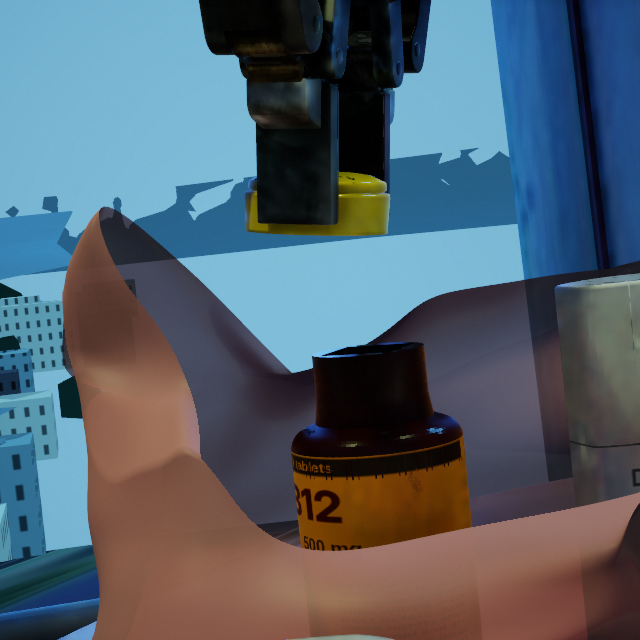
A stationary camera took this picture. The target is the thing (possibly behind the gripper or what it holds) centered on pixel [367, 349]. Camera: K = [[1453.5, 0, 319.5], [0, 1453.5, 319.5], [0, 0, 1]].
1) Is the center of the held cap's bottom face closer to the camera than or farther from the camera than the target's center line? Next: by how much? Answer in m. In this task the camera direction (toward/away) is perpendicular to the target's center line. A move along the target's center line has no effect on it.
Can't tell exactly from this view: probably between 0.0040 m closer and 0.0090 m farther. I'd look again from closer, or from another side.
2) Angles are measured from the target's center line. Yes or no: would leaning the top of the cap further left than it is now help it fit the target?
yes
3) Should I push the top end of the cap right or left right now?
Left
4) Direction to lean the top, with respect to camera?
Away from the camera.
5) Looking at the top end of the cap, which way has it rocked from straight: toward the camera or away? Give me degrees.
Toward the camera, 2°
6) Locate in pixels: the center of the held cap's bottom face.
(316, 231)
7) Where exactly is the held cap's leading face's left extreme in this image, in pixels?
(245, 230)
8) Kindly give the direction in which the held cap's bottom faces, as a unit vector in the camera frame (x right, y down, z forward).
[-0.02, 0.99, 0.11]
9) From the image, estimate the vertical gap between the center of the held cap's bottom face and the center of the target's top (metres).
0.0342 m
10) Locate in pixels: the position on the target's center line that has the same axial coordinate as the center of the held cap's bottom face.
(355, 228)
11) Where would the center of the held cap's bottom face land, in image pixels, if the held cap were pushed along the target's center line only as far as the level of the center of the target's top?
(328, 351)
